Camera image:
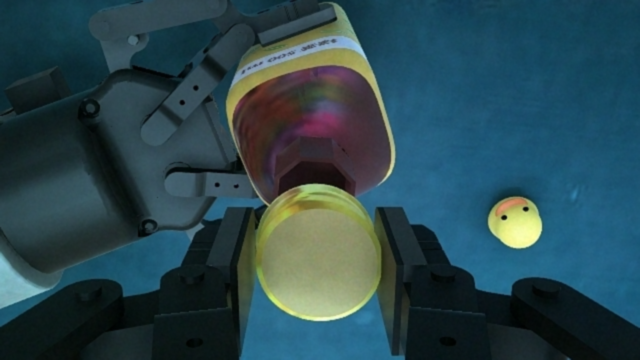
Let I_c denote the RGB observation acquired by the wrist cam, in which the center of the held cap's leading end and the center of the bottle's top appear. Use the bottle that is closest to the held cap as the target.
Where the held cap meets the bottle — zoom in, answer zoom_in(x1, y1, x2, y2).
zoom_in(220, 140, 440, 360)
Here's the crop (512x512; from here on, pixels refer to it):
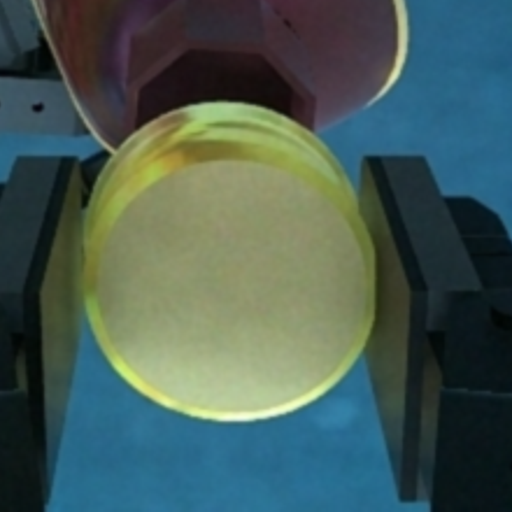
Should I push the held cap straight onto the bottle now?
Not yet. Tilt the held cap's tail end 15.5° further from the camera, pivoting on its leading end. Move the held cap 2.4 mm nearer to the camera. Then guide it straight on.
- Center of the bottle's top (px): [218, 128]
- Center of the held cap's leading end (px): [222, 234]
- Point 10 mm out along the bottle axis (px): [219, 161]
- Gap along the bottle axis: 24.8 mm
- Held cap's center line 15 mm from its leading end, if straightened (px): [225, 301]
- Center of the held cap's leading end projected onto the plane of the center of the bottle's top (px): [218, 144]
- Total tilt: 15.5°
